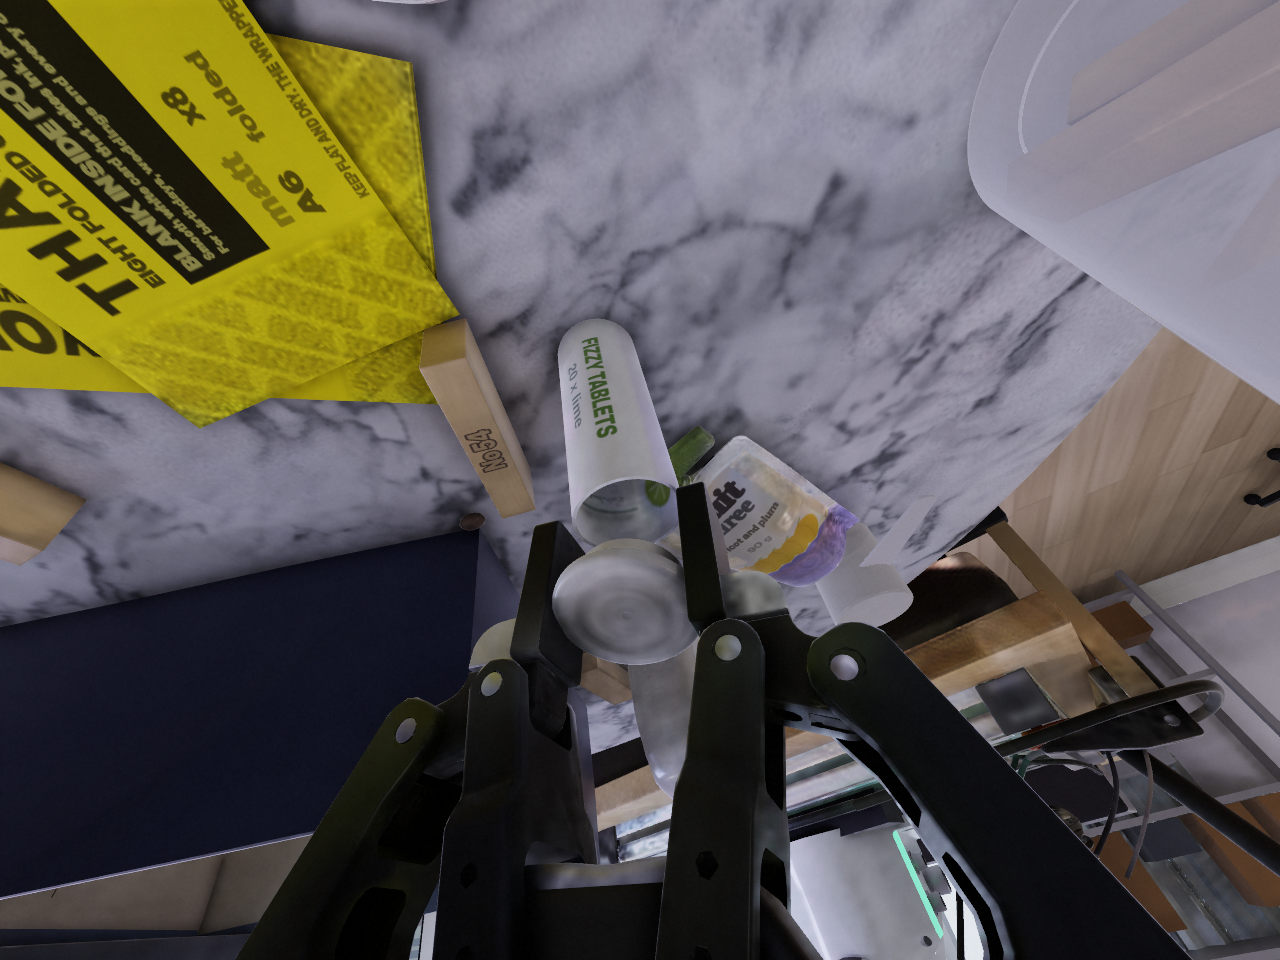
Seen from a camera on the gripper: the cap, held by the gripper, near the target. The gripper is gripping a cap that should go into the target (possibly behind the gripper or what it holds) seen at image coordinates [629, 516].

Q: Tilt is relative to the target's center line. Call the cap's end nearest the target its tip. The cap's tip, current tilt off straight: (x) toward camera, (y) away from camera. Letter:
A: y
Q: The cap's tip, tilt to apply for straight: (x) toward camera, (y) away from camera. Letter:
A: x
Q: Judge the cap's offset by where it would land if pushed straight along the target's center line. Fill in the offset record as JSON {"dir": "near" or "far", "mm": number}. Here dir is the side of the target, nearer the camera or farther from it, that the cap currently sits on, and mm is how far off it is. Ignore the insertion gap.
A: {"dir": "far", "mm": 5.4}
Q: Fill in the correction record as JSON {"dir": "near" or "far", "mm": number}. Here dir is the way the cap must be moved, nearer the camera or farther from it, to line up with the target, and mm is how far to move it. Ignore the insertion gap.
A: {"dir": "near", "mm": 5.4}
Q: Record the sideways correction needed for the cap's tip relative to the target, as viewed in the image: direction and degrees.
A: Left, 13°
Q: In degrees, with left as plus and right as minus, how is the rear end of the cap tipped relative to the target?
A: +13°
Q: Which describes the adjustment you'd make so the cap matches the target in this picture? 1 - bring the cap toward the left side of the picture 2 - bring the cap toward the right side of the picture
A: 2
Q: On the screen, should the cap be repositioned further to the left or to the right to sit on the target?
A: It should be repositioned further to the right.
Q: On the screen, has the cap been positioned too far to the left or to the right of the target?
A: It has been positioned too far to the left.
